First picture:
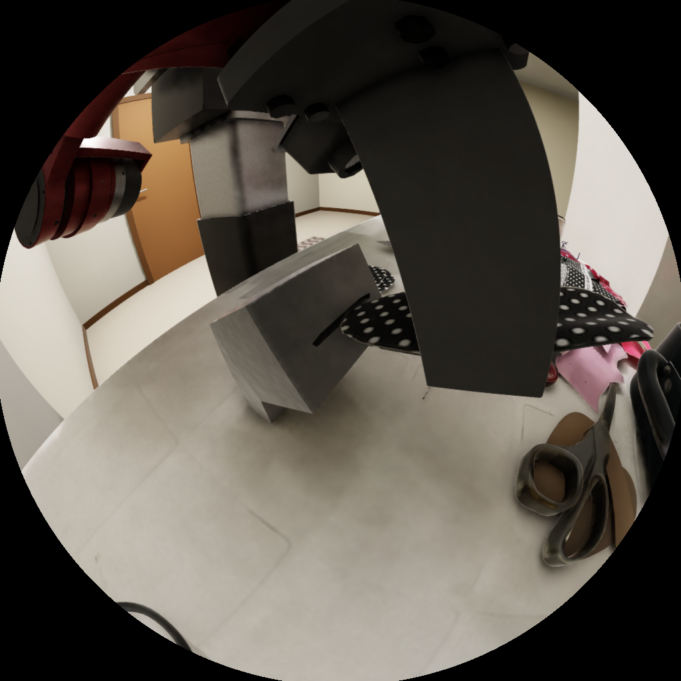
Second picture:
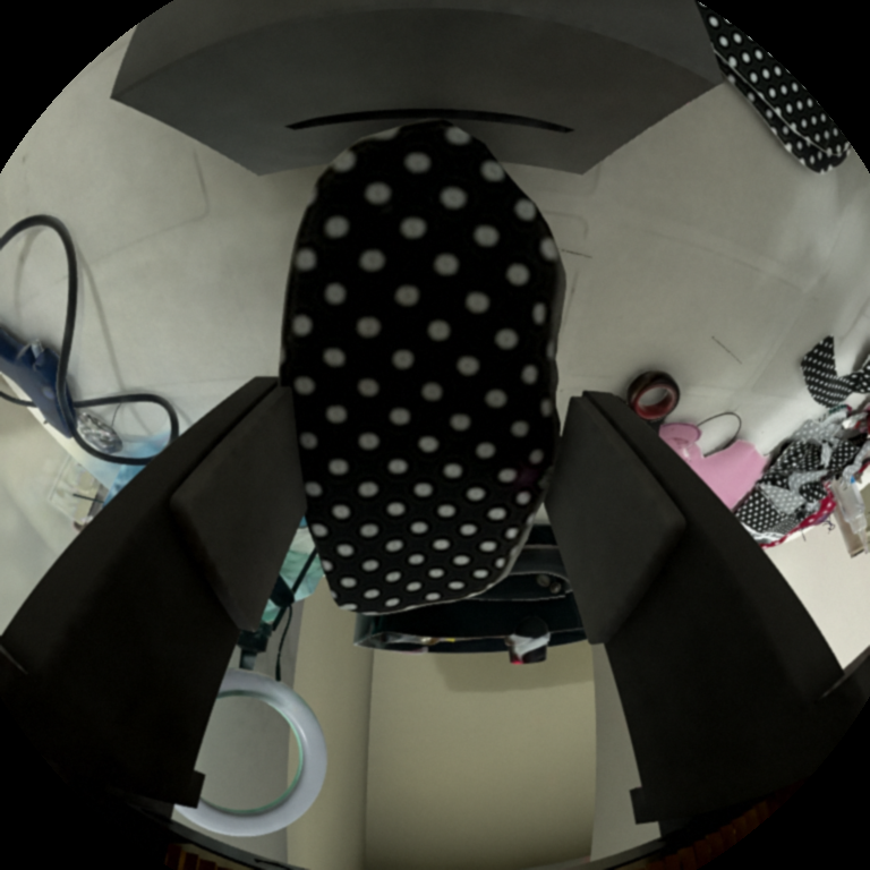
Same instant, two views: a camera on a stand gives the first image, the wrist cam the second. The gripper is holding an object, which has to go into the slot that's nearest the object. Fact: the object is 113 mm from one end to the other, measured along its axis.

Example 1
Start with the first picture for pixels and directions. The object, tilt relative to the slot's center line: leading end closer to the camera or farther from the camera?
Closer
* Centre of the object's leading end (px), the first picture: [347, 315]
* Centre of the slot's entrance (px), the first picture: [345, 315]
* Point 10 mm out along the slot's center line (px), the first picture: [364, 311]
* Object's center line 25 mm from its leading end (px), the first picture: [400, 312]
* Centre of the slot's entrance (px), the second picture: [429, 113]
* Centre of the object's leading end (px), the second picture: [428, 119]
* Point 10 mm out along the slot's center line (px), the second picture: [428, 165]
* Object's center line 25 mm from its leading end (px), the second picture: [424, 264]
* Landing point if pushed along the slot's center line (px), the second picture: [429, 113]
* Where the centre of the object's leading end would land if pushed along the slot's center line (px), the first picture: [345, 315]
